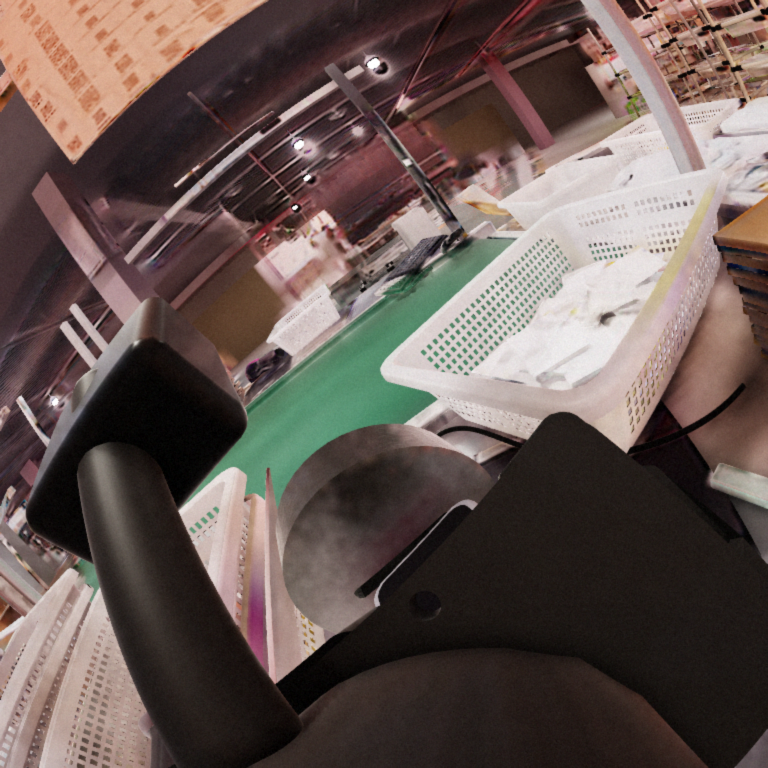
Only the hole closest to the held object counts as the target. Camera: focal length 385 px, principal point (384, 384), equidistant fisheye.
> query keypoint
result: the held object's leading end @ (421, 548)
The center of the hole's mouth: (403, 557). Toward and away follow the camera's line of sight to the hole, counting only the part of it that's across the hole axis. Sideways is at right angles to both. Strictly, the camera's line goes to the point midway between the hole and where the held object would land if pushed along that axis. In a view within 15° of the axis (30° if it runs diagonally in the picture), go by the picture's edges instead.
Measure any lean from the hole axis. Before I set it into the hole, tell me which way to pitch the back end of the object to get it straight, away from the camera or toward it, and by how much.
Away from the camera by 12°
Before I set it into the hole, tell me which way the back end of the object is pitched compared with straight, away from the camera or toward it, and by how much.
Toward the camera by 12°
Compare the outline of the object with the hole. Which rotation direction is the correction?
Clockwise
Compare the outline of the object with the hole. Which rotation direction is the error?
Counterclockwise
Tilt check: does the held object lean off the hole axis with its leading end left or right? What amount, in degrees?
2 deg right
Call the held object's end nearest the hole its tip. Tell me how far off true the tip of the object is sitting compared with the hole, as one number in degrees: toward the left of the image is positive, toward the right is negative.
-2°
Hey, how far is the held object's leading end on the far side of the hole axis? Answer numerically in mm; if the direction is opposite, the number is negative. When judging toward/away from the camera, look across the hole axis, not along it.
-15.0
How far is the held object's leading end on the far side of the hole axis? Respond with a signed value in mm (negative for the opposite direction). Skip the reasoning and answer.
-15.0
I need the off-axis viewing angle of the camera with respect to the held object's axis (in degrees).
31
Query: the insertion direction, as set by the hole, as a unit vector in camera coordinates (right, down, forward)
[-0.33, -0.19, 0.92]
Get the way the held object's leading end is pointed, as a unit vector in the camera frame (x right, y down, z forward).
[-0.20, -0.04, 0.98]
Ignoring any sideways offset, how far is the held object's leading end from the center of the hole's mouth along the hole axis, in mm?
18.0 mm
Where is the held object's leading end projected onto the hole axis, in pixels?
(415, 574)
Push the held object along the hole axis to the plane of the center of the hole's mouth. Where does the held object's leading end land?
(408, 532)
